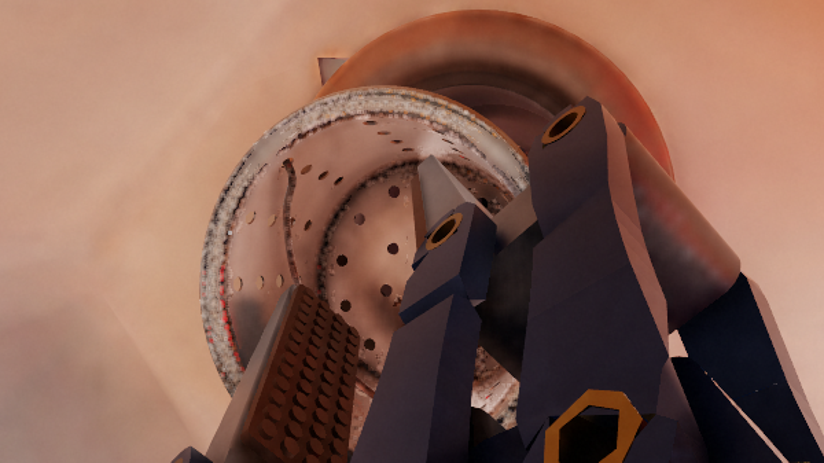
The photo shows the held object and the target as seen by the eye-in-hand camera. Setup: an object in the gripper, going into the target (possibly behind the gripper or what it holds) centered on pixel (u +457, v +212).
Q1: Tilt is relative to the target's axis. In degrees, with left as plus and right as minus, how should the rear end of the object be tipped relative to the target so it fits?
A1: -2°

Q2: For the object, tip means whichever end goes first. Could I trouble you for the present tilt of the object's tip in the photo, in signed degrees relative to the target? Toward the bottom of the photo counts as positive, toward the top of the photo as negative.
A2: +7°

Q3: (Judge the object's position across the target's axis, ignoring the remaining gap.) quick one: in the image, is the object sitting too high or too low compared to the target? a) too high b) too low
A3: b

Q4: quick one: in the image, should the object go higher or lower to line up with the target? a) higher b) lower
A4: a

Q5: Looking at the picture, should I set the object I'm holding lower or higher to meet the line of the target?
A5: higher

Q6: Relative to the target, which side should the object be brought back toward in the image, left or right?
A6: Right
